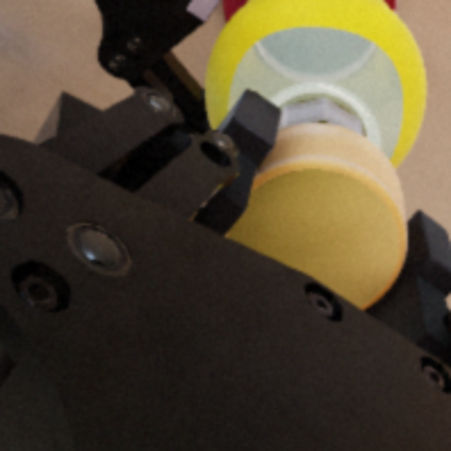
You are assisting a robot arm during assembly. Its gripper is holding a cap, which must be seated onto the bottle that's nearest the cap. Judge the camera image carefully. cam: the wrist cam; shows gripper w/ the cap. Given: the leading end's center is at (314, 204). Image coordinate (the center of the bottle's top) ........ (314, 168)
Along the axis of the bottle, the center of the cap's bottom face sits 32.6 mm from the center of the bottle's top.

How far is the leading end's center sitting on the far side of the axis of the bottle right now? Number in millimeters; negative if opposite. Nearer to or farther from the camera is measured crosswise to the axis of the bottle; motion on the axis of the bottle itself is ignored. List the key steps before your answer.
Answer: Leading end at (314, 204), bottle at (314, 168)
Gap along the axis ≈ 32.6 mm
Pushed straight on, it lands at (315, 142)
Its miss has a component of 25.3 px toward the camera
Scale that way ≈ 4.17 px/mm
Offset = 25.3 / 4.17 = 6.1 mm
So: -6.1
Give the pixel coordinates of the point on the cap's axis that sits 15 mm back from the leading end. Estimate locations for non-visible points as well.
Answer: (313, 244)
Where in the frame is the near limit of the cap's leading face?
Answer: (315, 121)
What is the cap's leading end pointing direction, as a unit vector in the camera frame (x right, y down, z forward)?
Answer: [0.09, -0.40, 0.91]
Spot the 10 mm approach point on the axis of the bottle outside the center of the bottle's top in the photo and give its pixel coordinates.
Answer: (314, 185)
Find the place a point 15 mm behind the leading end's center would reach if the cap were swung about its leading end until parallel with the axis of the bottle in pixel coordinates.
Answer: (314, 243)
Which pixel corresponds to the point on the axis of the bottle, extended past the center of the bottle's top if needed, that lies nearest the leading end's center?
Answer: (313, 234)
